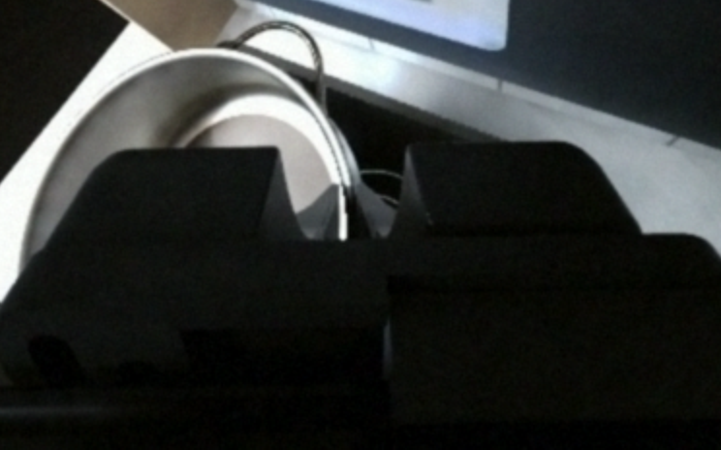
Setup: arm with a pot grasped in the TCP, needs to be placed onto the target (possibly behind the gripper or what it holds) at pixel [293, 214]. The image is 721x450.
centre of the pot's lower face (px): [242, 214]
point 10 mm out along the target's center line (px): [287, 211]
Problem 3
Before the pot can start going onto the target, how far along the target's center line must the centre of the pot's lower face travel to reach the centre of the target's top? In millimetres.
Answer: Hard to tell at this size: roughly 95 to 129 mm. A closer look would help.
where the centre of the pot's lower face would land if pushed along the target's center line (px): [318, 244]
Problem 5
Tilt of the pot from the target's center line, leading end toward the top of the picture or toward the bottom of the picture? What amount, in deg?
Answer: 12° up
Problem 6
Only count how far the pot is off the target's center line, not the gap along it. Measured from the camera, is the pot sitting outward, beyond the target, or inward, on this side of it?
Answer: Inward
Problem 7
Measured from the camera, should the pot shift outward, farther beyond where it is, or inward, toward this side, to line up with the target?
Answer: Outward
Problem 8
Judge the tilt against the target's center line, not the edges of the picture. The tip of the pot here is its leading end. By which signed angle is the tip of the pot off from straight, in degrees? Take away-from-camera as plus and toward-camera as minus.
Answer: +7°
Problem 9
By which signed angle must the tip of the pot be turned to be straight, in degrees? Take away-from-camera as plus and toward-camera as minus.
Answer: -7°
